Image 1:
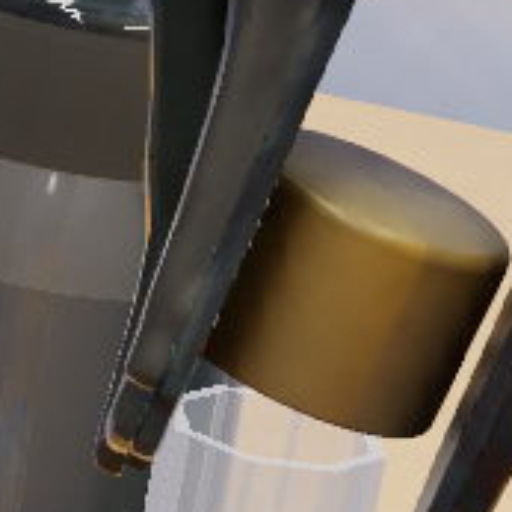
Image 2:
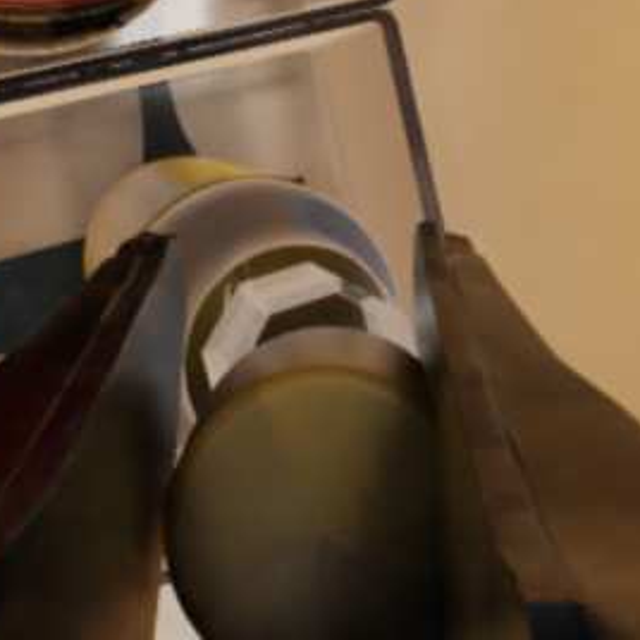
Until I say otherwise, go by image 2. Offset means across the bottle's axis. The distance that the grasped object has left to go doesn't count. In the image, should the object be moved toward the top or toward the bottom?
Top
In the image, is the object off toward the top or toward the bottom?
Bottom
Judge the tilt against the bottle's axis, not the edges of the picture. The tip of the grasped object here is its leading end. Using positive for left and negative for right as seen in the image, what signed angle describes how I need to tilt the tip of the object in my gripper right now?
13°
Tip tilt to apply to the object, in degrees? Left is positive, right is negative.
+13°
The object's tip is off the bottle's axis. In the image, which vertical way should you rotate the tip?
Down
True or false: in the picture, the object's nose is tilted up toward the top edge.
True
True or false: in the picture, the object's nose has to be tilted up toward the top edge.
False
